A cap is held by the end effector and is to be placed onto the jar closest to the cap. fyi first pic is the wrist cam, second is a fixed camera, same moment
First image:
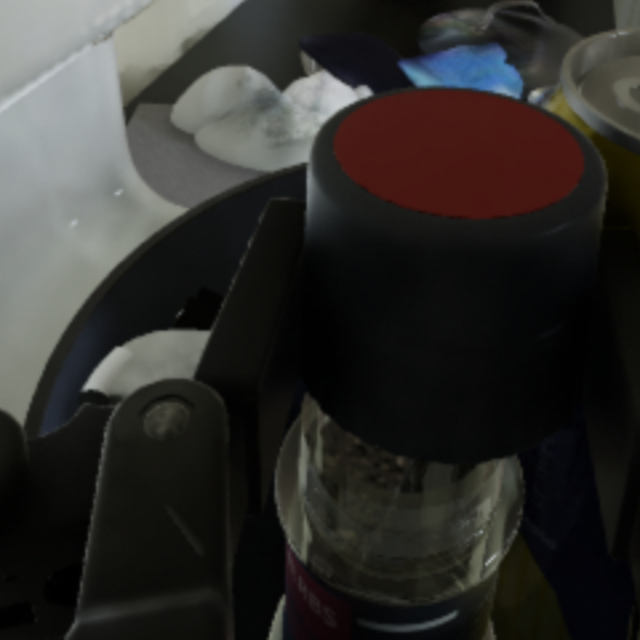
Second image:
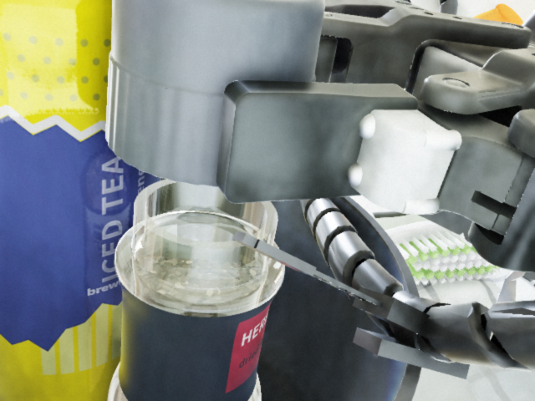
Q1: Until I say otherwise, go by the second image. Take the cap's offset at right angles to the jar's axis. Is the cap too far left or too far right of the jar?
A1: left

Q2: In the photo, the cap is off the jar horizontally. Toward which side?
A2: The left side

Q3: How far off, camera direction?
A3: 4.1 mm too far from the camera.

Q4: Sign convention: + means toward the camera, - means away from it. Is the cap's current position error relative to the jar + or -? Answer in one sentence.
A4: The error is -.

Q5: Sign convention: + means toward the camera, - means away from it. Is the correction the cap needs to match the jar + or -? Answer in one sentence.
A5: The correction is +.
